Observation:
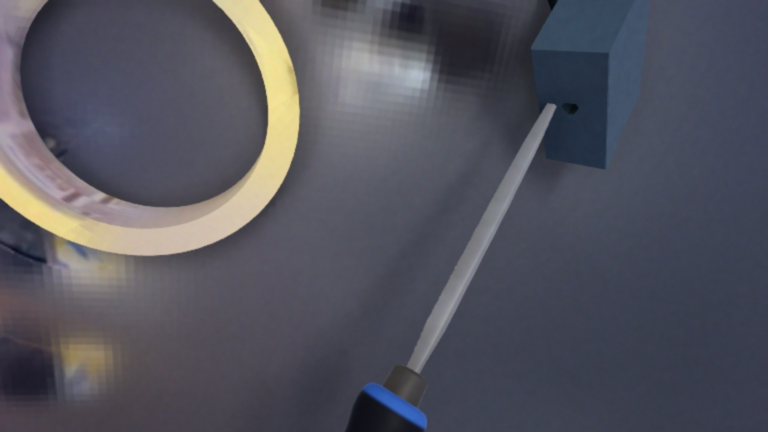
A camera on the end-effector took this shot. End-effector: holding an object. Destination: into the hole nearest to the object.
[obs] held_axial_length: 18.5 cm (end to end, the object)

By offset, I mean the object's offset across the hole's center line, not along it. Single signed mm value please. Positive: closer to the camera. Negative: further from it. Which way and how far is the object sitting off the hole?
3

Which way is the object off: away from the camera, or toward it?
toward

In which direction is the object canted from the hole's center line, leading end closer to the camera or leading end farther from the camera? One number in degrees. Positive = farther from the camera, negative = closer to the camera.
0

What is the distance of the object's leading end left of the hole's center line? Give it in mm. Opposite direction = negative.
6
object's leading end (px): [550, 106]
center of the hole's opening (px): [570, 109]
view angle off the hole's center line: 49 degrees
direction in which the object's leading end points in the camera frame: [0.50, -0.80, 0.32]
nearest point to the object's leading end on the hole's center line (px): [564, 119]
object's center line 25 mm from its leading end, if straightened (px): [519, 165]
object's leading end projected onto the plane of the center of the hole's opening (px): [556, 95]
